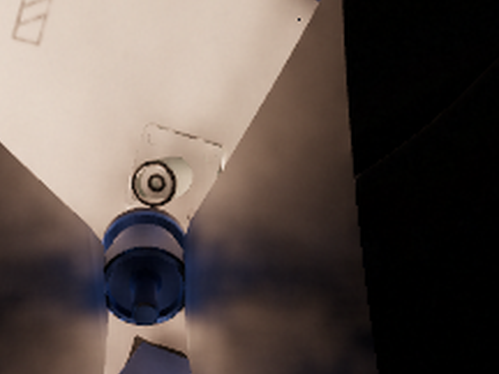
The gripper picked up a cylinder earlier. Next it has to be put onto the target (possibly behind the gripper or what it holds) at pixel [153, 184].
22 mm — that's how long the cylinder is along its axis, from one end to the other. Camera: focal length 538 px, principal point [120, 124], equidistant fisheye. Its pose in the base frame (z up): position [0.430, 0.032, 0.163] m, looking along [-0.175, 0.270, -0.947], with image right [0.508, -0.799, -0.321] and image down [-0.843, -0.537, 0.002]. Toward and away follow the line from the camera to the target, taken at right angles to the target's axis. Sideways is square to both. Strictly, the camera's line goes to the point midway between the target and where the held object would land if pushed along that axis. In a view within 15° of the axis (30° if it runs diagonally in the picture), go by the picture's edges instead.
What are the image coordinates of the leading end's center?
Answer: [144, 245]

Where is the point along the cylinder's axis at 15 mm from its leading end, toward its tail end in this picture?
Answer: [145, 288]

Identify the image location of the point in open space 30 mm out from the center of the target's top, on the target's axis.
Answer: [90, 209]

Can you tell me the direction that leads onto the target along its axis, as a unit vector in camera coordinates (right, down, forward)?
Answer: [0.32, 0.00, 0.95]

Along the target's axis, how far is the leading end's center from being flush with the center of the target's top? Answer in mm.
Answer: 5.2 mm

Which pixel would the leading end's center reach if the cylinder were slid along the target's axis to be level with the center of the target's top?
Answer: [152, 239]

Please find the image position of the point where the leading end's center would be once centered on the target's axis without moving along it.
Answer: [145, 187]

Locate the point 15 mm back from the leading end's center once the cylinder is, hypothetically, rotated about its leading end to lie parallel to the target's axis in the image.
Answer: [115, 267]

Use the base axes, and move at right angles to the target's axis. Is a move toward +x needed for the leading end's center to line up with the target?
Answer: Yes

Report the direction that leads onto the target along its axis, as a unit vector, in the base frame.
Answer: [0.00, 0.00, -1.00]

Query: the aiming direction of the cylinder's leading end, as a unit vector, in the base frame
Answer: [0.02, 0.34, -0.94]

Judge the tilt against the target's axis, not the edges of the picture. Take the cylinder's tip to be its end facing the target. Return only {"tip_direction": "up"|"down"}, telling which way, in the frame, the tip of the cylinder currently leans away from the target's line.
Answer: {"tip_direction": "up"}

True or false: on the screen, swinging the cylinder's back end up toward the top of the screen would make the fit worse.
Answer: False

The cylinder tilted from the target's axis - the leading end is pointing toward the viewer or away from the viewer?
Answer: Away

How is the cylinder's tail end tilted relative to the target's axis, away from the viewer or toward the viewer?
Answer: Toward
